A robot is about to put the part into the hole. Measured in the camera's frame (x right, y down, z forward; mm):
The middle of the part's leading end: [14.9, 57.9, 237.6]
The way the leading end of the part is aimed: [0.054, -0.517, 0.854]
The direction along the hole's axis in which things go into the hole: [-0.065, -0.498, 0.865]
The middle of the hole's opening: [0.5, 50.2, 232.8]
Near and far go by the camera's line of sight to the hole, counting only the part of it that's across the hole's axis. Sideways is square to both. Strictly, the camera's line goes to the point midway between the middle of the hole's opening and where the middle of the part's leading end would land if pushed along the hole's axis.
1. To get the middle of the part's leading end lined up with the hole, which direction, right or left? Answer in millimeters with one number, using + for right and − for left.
-13
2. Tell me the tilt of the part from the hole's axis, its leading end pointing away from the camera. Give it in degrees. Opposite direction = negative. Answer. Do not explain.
-1
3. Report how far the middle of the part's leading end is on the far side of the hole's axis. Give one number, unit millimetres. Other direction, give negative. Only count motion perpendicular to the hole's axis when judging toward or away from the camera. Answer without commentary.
11
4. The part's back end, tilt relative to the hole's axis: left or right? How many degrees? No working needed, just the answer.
Left, 7 degrees
